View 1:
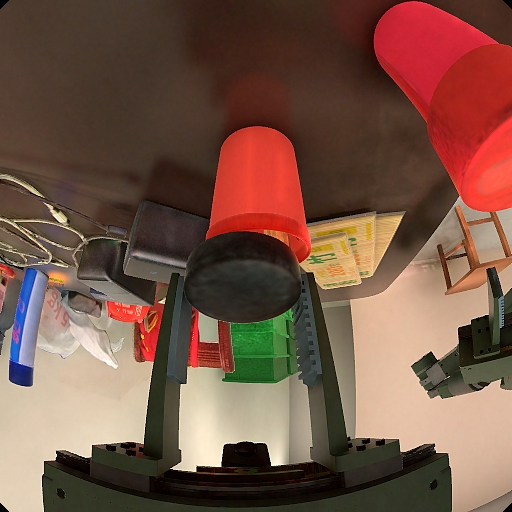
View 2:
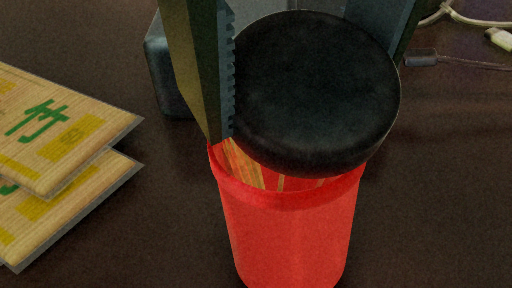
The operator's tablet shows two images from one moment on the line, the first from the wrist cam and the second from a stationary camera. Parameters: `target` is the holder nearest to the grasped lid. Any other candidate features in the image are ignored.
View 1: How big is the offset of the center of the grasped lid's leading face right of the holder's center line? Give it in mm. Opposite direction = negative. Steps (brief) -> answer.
Leading end at (242, 274), holder at (258, 254)
Gap along the axis ≈ 9.8 mm
Pushed straight on, it lands at (243, 254)
Its miss has a component of 15.0 px left
Scale that way ≈ 2.11 px/mm
Offset = 15.0 / 2.11 = 7.1 mm
Answer: -7.1

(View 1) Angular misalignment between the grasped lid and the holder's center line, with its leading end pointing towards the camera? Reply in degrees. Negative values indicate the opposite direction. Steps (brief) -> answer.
Leading end at (242, 274)
10 mm back along its center line: (242, 292)
If it were straight, that would be at (242, 295)
The difference has a component of 2.0 px towards the camera
At about 0.57 px/mm, that's 2.0 / 0.57 = 3.5 mm
Its rear end leans asin(3.5 / 10) = 20° that way, so its leading end points away from the camera
Answer: -20
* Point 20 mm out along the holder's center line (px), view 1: (258, 295)
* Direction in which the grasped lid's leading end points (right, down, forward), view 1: [-0.04, -0.73, 0.69]
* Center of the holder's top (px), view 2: (286, 133)
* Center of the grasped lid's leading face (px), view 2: (304, 100)
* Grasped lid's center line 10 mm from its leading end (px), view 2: (311, 80)
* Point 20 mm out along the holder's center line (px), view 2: (285, 81)
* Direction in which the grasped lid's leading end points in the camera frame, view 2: [-0.09, 0.47, 0.88]
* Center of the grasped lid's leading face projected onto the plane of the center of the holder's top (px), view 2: (304, 124)

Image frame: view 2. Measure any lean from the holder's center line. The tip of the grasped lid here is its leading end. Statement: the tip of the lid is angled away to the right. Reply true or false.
false

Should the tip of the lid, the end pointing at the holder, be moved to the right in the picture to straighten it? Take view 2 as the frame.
Yes

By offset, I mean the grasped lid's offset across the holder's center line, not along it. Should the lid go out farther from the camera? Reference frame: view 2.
No

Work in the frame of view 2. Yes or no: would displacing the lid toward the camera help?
Yes
